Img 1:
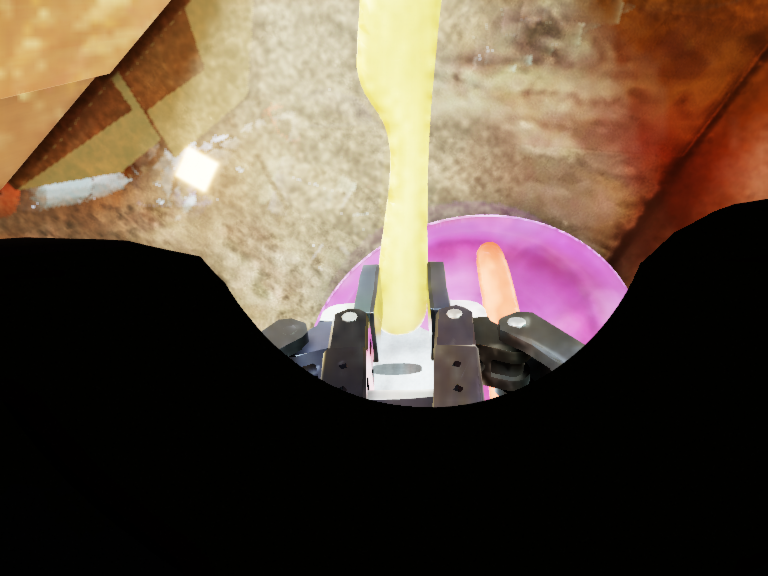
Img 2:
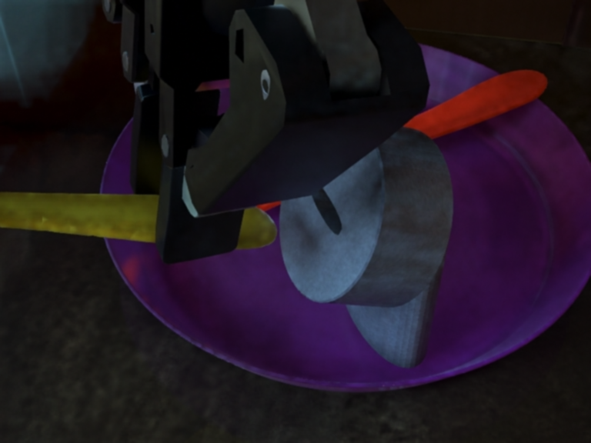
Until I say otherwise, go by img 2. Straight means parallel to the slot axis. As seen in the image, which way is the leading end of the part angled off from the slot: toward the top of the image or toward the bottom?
top

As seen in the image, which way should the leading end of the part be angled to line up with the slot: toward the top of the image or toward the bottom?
bottom

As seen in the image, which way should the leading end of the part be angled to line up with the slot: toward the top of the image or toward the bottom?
bottom

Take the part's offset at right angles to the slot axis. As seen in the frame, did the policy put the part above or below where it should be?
Below

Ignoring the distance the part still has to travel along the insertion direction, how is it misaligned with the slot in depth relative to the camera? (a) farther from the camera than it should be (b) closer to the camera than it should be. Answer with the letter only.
a

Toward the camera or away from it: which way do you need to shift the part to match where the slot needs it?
Toward

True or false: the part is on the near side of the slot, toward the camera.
False
